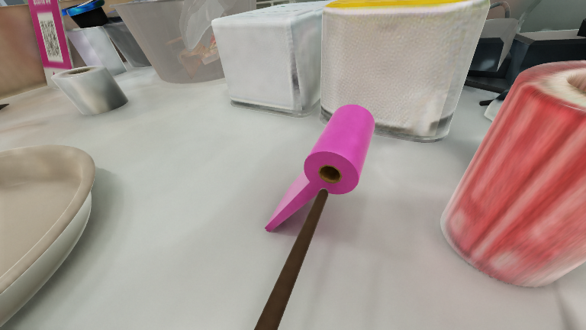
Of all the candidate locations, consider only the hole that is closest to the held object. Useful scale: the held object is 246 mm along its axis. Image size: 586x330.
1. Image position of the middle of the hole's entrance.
[329, 174]
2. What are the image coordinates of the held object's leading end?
[324, 190]
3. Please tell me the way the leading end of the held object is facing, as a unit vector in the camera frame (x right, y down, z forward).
[0.39, -0.60, 0.70]
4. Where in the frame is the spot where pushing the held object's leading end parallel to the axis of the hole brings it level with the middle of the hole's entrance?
[326, 186]
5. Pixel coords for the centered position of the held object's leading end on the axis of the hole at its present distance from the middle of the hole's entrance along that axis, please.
[327, 178]
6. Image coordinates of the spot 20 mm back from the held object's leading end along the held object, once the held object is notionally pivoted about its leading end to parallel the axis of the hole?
[306, 233]
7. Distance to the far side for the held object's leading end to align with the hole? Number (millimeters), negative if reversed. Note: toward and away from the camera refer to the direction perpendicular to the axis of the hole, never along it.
-7.1
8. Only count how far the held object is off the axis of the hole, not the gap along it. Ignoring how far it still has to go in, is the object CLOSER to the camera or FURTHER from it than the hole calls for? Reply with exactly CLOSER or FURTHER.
FURTHER
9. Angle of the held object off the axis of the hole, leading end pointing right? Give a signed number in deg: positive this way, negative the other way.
-1
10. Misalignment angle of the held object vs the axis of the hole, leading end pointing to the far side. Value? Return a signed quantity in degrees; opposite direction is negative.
1
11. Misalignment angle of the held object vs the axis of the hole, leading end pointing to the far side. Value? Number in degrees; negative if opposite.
1
